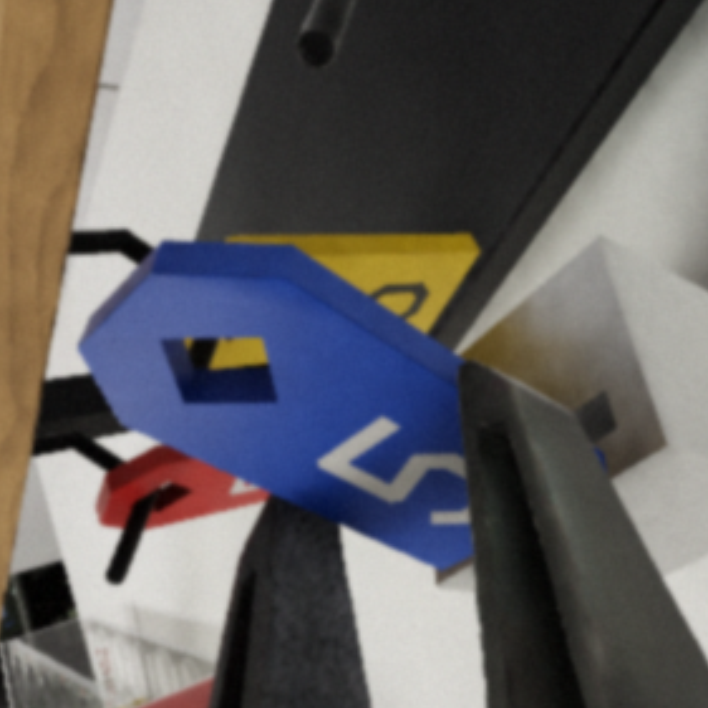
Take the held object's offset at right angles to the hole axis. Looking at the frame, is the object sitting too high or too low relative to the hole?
Too low
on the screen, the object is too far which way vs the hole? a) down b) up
a
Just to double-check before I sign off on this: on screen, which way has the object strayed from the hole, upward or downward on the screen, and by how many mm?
Downward, 7.9 mm
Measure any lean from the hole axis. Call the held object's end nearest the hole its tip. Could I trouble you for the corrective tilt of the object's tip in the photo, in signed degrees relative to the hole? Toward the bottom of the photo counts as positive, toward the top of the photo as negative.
-13°
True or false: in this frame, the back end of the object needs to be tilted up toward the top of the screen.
False
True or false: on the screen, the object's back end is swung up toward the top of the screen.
True
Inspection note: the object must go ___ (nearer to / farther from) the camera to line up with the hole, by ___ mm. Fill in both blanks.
Farther from, 5.3 mm
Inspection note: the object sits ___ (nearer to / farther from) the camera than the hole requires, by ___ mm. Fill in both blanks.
Nearer to, 5.3 mm
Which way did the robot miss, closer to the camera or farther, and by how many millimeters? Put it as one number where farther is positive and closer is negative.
-5.3 mm
